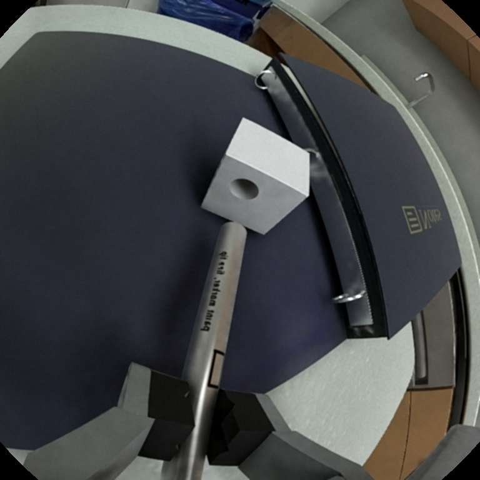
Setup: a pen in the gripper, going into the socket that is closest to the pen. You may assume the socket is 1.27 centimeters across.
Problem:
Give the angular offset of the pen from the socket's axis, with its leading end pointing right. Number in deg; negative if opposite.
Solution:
-2.1

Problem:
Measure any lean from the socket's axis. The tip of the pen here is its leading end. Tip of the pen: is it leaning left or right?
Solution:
Left.

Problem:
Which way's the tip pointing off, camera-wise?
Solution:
Away from the camera.

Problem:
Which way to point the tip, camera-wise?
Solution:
Toward the camera.

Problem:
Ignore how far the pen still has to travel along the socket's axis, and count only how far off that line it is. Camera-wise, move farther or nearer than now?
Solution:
Nearer

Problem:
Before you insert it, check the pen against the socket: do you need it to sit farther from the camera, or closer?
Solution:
Closer
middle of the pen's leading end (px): (233, 230)
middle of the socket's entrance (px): (244, 189)
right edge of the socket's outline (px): (258, 193)
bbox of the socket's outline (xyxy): [229, 178, 258, 199]
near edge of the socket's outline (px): (247, 179)
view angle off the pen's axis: 46.2 degrees
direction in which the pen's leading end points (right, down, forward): [0.14, -0.73, 0.66]
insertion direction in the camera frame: [0.22, -0.84, 0.49]
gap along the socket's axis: 16.2 mm
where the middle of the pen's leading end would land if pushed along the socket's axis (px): (242, 200)
